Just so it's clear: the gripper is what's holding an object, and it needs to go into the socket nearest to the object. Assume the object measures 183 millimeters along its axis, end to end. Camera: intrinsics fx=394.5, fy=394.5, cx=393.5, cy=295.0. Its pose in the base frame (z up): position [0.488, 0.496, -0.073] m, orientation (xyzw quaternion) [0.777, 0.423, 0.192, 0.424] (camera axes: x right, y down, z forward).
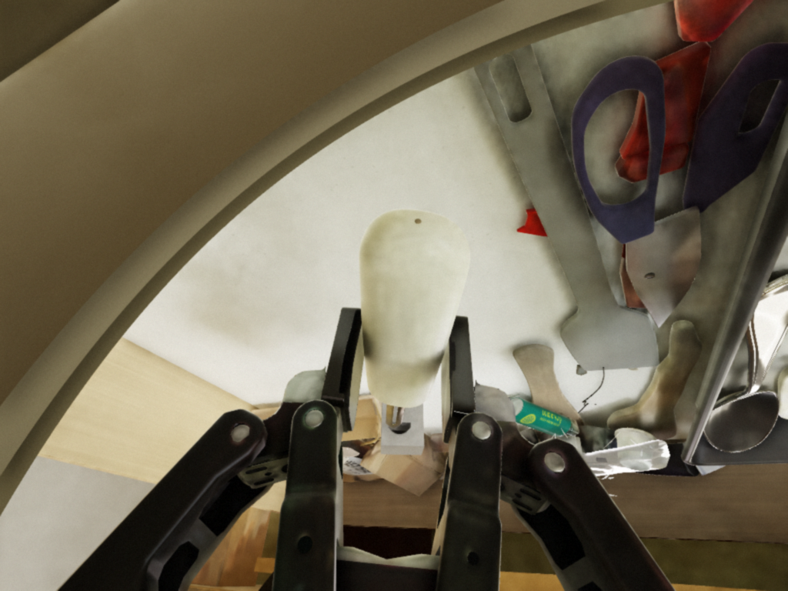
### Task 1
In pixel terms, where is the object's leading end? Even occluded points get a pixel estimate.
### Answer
x=393, y=427
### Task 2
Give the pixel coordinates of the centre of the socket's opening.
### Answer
x=399, y=428
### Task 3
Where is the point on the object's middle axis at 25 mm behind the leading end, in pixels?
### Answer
x=395, y=415
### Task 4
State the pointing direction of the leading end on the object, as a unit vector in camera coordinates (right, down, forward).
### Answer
[-0.04, 0.55, 0.84]
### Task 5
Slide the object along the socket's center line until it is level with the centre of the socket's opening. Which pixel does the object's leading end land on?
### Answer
x=392, y=431
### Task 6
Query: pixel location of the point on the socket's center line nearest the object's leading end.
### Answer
x=400, y=423
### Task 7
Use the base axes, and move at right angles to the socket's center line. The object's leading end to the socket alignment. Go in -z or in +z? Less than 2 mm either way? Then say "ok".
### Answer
-z
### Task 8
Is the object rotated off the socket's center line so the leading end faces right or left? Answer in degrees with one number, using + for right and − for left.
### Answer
-0.6
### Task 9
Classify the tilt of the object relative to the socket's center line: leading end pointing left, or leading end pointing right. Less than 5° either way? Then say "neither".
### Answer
neither
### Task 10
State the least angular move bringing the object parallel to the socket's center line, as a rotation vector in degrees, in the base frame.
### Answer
[-1, -1, 1]
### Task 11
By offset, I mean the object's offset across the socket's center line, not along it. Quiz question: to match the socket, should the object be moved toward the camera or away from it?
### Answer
Away from it
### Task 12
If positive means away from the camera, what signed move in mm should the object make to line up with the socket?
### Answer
+3 mm
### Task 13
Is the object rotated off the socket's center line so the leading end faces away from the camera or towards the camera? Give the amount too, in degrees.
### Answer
1.3° away
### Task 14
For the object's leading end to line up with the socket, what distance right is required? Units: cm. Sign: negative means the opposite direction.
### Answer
0.4
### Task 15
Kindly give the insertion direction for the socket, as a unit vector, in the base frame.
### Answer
[0.80, -0.59, 0.00]
